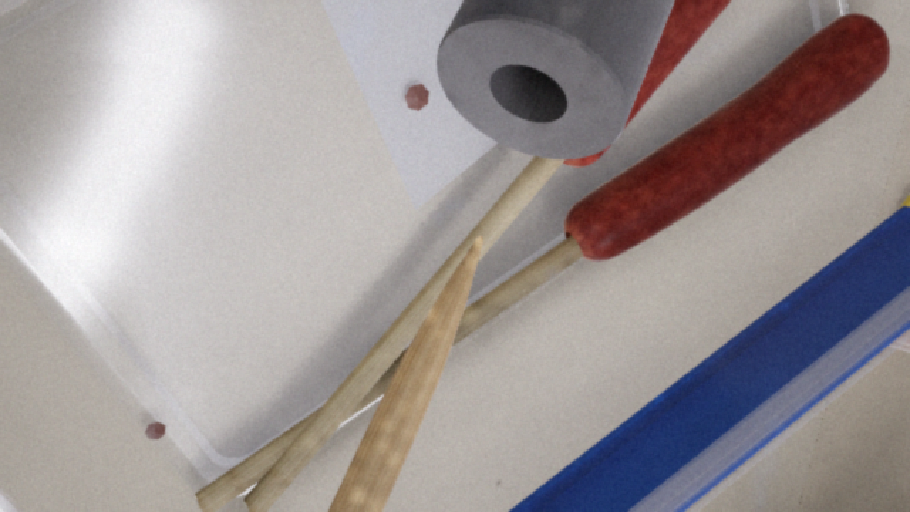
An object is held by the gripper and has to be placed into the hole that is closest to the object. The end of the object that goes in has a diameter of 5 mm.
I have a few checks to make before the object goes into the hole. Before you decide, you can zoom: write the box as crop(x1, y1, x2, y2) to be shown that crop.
crop(260, 0, 700, 440)
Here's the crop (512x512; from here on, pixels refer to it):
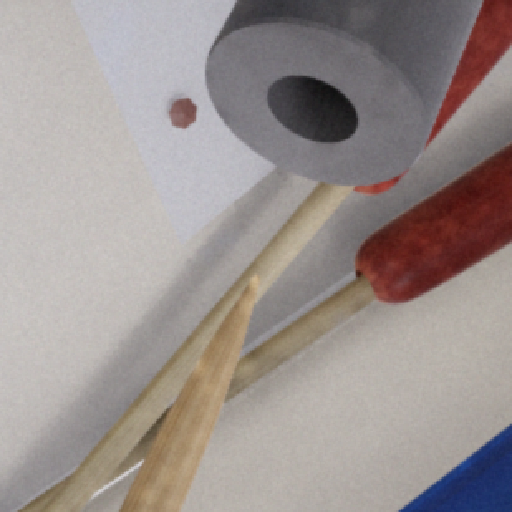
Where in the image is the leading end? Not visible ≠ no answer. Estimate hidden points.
[259, 272]
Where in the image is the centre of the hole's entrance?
[312, 110]
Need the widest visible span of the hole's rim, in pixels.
96 px
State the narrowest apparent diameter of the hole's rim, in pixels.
59 px
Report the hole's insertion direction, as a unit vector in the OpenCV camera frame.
[0.38, -0.81, 0.46]
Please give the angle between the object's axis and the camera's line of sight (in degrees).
61°
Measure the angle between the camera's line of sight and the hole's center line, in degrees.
53°
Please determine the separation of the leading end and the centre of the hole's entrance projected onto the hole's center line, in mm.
17.6 mm
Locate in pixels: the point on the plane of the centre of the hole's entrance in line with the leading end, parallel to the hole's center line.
[319, 142]
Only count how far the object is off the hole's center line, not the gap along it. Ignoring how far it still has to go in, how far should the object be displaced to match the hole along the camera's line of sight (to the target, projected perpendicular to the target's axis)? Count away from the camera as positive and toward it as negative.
-4.6 mm
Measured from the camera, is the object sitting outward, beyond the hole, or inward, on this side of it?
Outward
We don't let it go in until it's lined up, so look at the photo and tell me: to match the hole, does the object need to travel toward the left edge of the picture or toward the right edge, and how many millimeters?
Toward the left edge, 2.1 mm
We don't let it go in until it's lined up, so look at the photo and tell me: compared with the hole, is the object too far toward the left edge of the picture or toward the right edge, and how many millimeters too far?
Toward the right edge, 2.1 mm
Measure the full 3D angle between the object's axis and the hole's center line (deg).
0°
